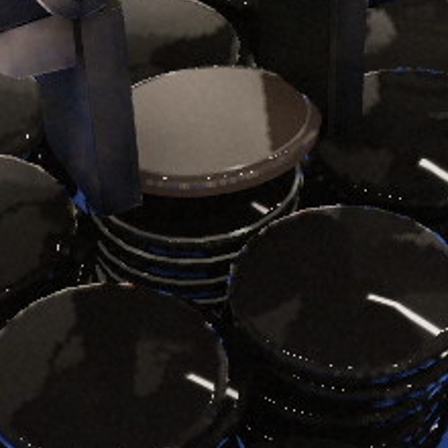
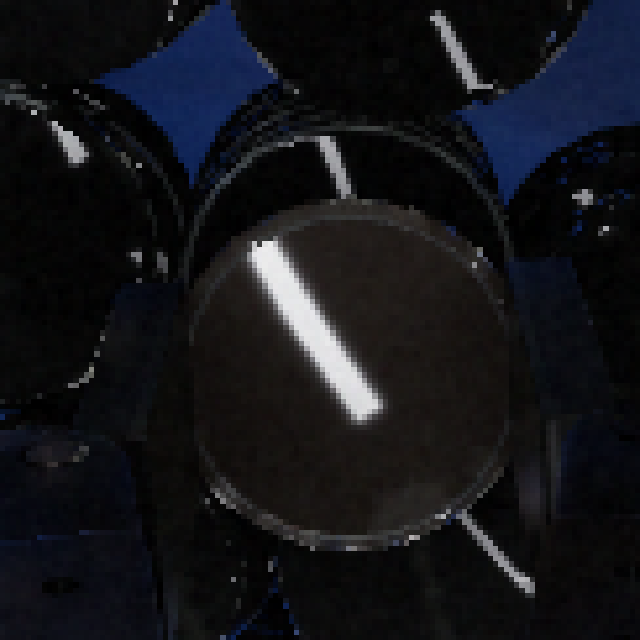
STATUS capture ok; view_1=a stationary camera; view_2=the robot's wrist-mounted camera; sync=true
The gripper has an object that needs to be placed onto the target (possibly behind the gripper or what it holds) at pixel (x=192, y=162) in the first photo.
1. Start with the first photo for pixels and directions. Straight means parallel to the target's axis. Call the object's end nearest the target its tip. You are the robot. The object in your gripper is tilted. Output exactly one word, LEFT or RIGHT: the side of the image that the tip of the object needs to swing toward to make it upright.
LEFT
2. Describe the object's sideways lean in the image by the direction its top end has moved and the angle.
Left, 4°
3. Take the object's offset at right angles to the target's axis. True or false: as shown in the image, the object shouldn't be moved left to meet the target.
False
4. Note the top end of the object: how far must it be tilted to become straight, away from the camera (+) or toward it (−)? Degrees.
-9°
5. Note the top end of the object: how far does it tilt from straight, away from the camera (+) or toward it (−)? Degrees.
9°
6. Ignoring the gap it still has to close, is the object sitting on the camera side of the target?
Yes
